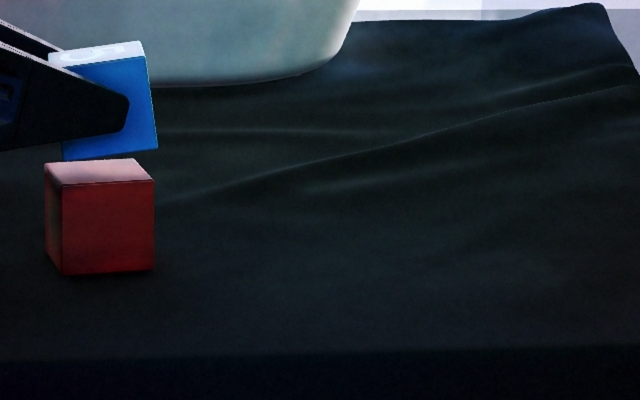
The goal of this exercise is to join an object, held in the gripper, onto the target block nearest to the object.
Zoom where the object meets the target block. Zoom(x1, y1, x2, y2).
zoom(0, 40, 240, 280)
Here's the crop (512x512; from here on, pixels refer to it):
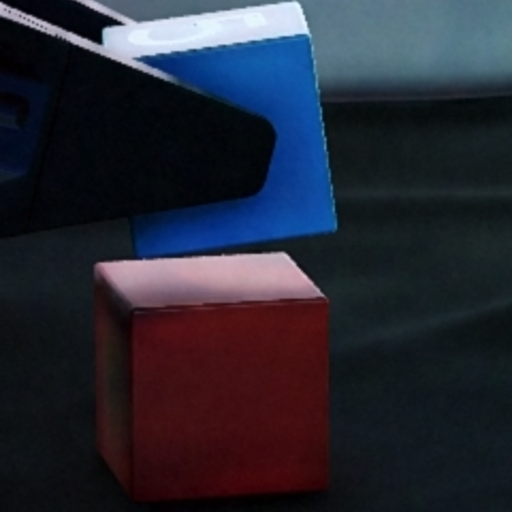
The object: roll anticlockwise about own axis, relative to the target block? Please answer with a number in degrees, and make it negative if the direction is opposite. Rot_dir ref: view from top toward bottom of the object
-9
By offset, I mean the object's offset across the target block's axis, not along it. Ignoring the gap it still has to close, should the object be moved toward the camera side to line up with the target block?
No
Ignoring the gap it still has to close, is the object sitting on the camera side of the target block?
Yes
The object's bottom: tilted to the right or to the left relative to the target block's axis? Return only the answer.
Right
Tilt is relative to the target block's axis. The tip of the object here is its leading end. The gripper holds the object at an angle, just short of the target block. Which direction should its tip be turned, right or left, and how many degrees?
Left, 8 degrees
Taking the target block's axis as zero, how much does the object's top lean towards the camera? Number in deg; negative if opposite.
-1
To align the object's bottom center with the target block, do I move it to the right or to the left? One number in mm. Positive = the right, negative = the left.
-3.3
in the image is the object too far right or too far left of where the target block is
too far right
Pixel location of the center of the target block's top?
(209,279)
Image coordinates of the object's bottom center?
(232,226)
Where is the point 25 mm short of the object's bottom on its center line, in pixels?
(208,62)
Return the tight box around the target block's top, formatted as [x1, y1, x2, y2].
[92, 250, 330, 309]
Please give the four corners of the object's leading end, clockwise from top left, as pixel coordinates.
(130,219), (325,191), (338,232), (134,262)
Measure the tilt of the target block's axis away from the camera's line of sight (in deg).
76 deg
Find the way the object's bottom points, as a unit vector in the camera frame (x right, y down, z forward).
[0.12, 0.96, 0.25]
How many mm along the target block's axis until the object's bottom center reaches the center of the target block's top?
9.0 mm
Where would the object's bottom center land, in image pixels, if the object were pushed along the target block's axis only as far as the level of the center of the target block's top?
(232,284)
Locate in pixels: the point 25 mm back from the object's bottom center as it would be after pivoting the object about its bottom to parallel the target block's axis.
(232,61)
